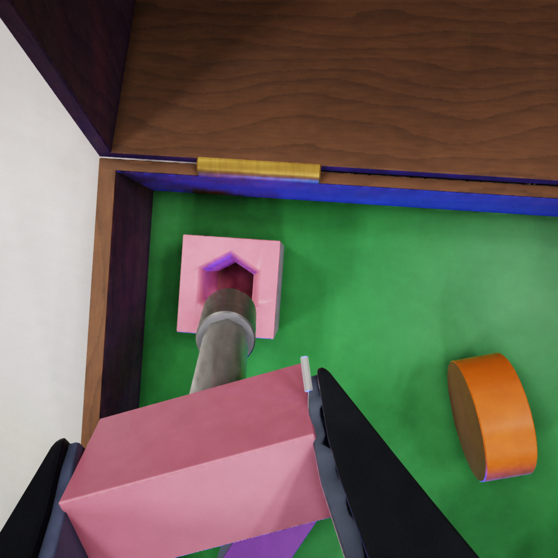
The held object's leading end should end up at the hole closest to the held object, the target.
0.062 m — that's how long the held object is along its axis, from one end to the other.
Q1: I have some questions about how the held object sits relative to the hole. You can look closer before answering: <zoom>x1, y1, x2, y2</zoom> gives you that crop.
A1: <zoom>170, 200, 400, 430</zoom>
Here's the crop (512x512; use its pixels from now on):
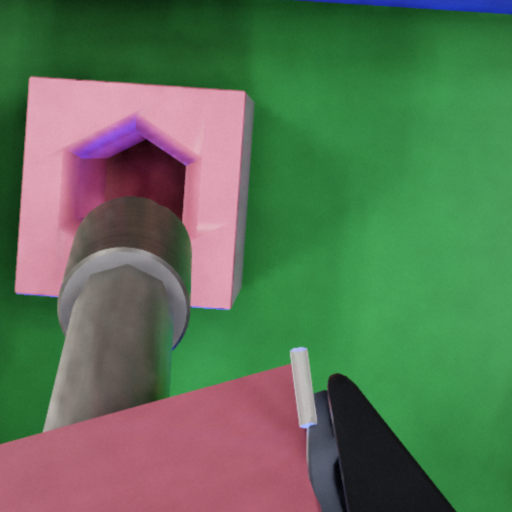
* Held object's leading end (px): (132, 251)
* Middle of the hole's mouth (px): (129, 193)
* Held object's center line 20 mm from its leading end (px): (119, 340)
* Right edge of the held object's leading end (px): (192, 250)
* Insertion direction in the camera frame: [0.05, -0.01, 1.00]
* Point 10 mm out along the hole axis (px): (117, 195)

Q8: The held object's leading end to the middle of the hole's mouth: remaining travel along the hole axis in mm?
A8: Unclear from nearly end-on: roughly 22 to 38 mm. A side view would help.
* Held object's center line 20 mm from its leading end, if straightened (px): (99, 269)
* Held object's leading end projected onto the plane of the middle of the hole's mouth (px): (165, 233)
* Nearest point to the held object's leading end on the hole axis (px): (87, 201)

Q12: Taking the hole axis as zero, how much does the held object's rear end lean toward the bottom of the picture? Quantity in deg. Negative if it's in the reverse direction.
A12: 17

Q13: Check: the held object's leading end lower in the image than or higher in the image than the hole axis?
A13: Lower

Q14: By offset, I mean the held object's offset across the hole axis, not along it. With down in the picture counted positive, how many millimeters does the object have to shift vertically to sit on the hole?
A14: -4.8 mm

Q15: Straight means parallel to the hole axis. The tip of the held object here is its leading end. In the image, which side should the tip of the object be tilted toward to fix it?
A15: Right

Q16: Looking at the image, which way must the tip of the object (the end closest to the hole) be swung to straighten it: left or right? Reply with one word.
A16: right
